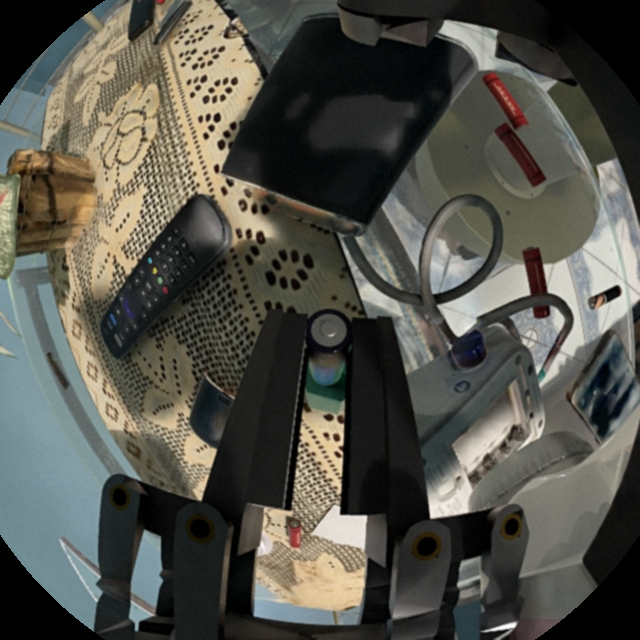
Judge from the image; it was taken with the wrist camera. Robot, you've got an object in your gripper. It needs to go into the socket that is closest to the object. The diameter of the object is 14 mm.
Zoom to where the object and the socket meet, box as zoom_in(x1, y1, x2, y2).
zoom_in(280, 290, 410, 420)
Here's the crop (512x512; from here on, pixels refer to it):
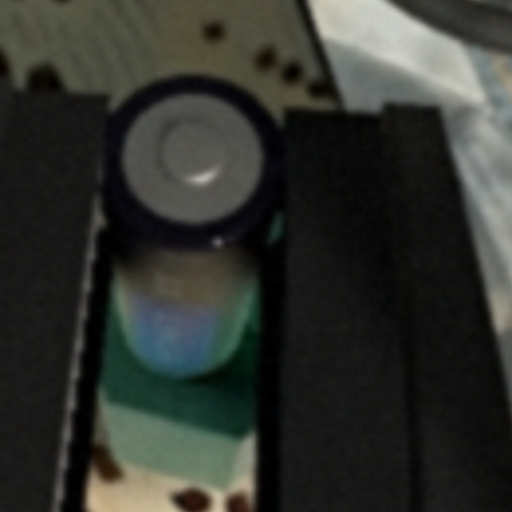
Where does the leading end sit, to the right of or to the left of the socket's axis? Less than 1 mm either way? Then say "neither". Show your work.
Leading end at [182, 319], socket at [207, 309]
Gap along the axis ≈ 1.3 mm
Pushed straight in, it lands at [182, 323]
Its miss has a component of 23.9 px to the left
Scale that way ≈ 8.51 px/mm
Offset = 23.9 / 8.51 = 2.8 mm
Answer: left
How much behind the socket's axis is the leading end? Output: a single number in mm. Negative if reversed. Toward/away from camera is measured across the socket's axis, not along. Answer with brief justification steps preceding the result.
Leading end at [182, 319], socket at [207, 309]
Gap along the axis ≈ 1.3 mm
Pushed straight in, it lands at [182, 323]
Its miss has a component of 15.5 px toward the viewer
Scale that way ≈ 7.91 px/mm
Offset = 15.5 / 7.91 = 2.0 mm
Answer: -2.0
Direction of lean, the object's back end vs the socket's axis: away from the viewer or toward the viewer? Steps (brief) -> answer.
If it were straight, the object would be seen about 21° from end-on
It's seen about 14° from end-on
Its back end leans 21 - 14 = 7° toward the viewer, so its leading end points away from the viewer
Answer: toward
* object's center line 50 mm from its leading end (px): [192, 150]
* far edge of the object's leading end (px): [188, 262]
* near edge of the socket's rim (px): [201, 384]
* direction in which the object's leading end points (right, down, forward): [0.01, 0.42, 0.91]
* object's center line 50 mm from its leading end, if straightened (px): [196, 78]
